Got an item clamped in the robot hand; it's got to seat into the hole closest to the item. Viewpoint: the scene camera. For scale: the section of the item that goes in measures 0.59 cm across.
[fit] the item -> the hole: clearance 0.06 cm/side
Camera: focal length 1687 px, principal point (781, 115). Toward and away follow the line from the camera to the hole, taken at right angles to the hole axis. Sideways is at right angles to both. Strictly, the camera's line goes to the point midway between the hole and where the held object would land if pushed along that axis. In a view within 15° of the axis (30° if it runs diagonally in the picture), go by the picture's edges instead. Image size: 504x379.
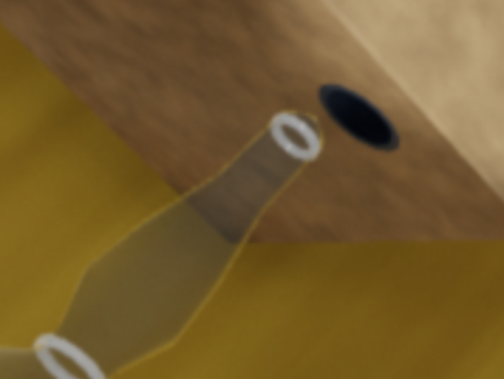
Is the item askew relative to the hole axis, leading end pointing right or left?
right
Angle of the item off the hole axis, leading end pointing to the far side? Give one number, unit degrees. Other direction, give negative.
8
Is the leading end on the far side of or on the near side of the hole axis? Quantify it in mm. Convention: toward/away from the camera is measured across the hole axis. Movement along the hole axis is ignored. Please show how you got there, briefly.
Leading end at (315, 116), hole at (358, 118)
Gap along the axis ≈ 1.1 mm
Pushed straight in, it lands at (322, 107)
Its miss has a component of 14.4 px to the far side
Scale that way ≈ 4.3 px/mm
Offset = 14.4 / 4.3 = 3.3 mm
Answer: 3.3 mm to the far side
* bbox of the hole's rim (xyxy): [326, 90, 391, 145]
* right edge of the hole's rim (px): (390, 142)
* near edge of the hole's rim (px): (369, 106)
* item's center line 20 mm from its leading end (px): (170, 264)
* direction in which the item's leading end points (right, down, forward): [0.44, -0.63, 0.64]
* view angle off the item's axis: 60°
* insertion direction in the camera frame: [0.46, -0.71, 0.53]
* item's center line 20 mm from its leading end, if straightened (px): (174, 281)
